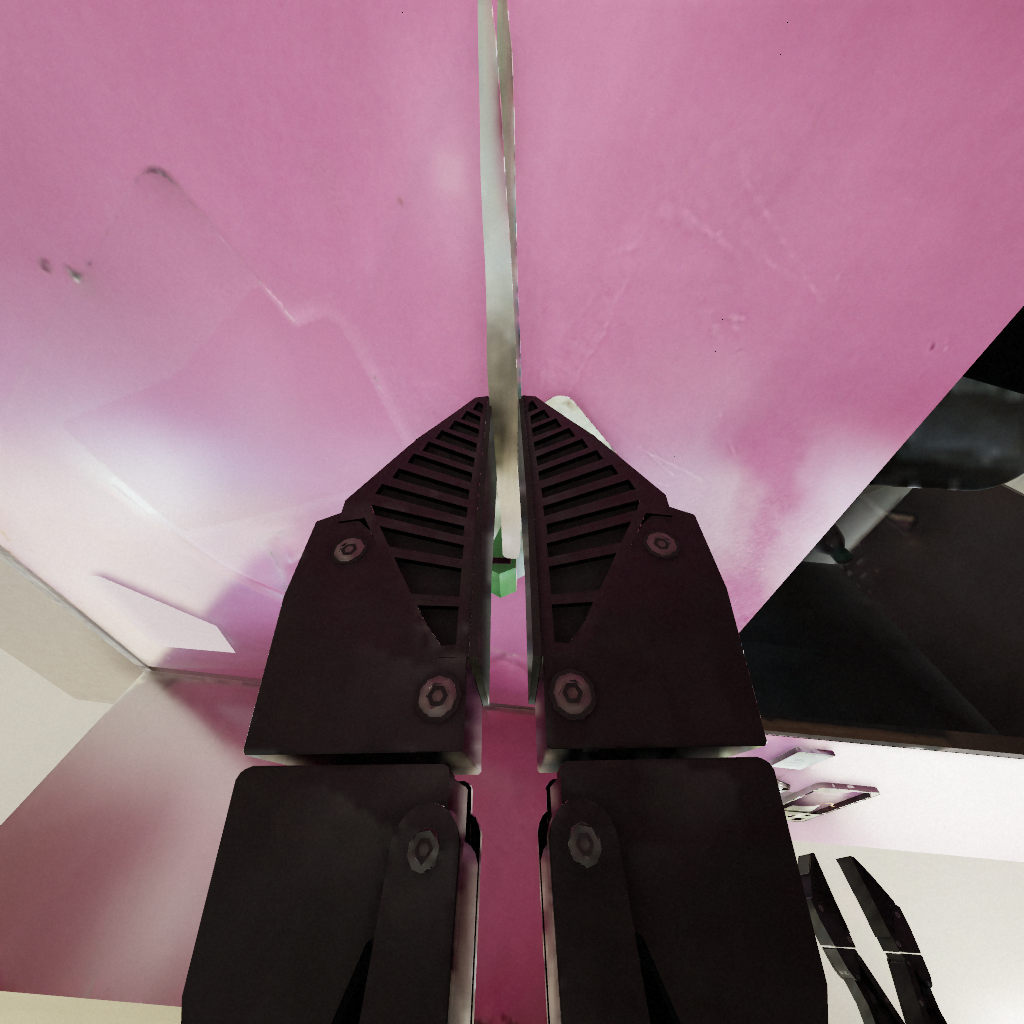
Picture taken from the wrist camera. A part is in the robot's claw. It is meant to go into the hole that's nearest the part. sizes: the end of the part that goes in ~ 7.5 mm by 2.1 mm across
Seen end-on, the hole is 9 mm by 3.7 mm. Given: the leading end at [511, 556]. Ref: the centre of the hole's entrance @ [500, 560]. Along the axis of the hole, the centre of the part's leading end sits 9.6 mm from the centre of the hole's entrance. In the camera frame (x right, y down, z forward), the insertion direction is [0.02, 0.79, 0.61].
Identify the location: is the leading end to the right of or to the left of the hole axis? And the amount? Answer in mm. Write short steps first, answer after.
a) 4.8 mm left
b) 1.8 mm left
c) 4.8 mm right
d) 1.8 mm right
Leading end at [511, 556], hole at [500, 560]
Gap along the axis ≈ 9.6 mm
Pushed straight in, it lands at [511, 571]
Its miss has a component of 10.3 px to the right
Scale that way ≈ 2.16 px/mm
Offset = 10.3 / 2.16 = 4.8 mm
Answer: c
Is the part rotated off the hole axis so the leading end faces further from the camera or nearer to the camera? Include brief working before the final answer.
If it were straight, the part would be seen about 44° from end-on
It's seen about 29° from end-on
Its rear end leans 44 - 29 = 15° nearer to the camera, so its leading end points further from the camera
Answer: Further
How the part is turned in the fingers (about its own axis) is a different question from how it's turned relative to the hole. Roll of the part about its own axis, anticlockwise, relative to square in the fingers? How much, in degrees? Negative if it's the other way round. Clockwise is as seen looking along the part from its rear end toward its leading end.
-9
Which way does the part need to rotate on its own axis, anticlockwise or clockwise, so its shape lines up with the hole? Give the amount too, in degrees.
Anticlockwise, 6°
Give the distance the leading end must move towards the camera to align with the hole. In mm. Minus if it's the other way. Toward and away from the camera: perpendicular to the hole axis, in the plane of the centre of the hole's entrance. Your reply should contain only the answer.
-7.1
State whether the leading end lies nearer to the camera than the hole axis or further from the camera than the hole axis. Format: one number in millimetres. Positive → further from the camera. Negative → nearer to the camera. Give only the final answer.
-7.1
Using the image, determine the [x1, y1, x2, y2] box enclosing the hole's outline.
[490, 557, 510, 563]
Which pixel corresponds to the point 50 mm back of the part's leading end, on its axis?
[509, 479]
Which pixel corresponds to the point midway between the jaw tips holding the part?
[506, 442]
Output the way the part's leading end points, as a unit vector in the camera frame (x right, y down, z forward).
[0.01, 0.60, 0.80]
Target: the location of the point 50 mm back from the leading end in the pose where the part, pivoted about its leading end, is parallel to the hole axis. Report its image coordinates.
[508, 454]
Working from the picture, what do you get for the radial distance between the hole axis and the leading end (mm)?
8.5 mm
